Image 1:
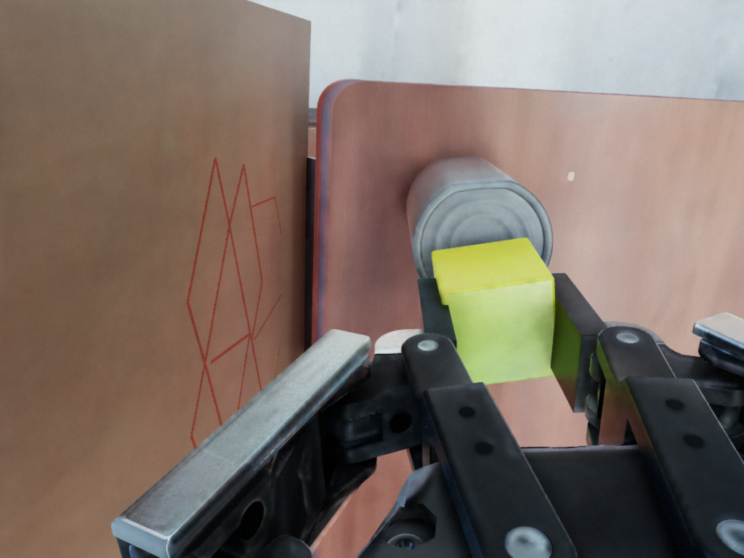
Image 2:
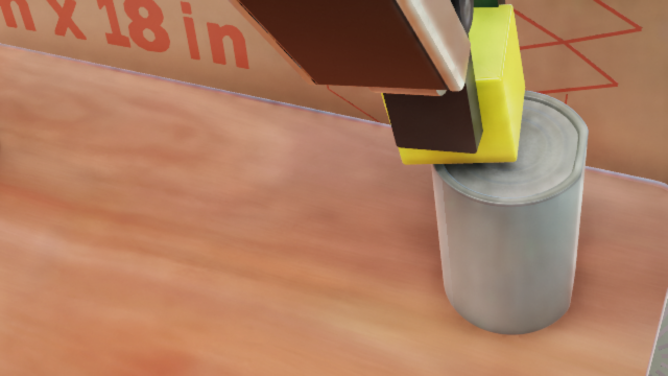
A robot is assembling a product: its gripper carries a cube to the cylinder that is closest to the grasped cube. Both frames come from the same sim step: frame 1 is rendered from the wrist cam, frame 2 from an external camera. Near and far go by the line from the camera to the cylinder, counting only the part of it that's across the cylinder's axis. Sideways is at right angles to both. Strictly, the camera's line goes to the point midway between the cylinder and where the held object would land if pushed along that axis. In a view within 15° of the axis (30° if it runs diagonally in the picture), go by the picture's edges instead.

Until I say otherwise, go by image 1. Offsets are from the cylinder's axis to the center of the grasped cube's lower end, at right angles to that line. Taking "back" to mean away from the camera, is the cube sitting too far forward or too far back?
too far back

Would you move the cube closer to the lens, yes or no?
Yes

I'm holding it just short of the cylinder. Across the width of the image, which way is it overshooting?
To the left.

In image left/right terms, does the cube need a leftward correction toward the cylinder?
No

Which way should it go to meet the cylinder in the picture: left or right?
Right

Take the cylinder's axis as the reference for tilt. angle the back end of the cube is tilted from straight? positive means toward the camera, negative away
-7°

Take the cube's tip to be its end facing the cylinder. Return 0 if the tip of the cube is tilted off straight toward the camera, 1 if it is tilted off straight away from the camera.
0

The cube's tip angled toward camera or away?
toward
